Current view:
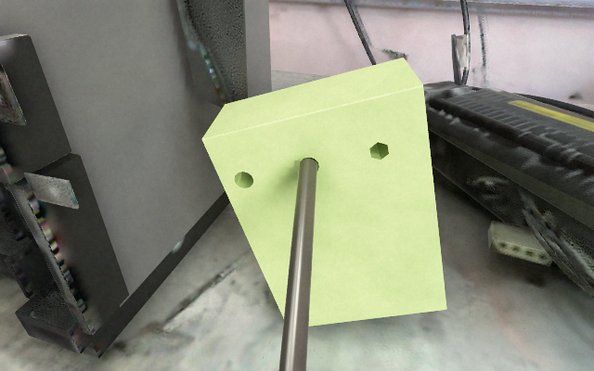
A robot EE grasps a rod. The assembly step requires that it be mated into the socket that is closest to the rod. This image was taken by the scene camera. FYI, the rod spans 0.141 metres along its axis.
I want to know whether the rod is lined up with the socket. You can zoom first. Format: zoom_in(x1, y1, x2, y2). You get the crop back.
zoom_in(240, 120, 360, 240)
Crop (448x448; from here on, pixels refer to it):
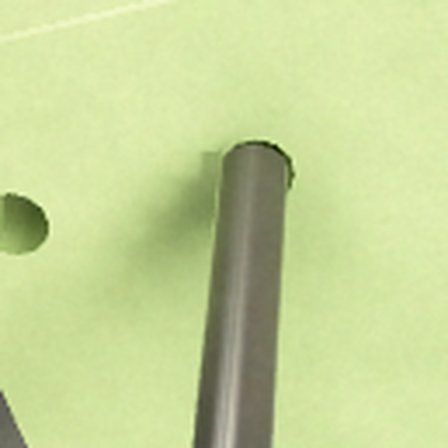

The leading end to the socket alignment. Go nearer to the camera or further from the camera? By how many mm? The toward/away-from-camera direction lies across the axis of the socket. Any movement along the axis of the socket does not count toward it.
2 mm further

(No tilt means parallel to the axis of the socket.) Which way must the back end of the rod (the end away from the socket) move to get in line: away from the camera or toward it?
Toward it

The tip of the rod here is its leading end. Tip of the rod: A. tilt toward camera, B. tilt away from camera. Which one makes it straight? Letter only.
B
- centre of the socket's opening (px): (256, 173)
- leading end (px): (253, 167)
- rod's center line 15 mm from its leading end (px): (242, 316)
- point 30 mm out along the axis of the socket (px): (237, 400)
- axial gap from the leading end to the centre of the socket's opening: 2 mm
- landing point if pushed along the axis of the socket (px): (254, 155)
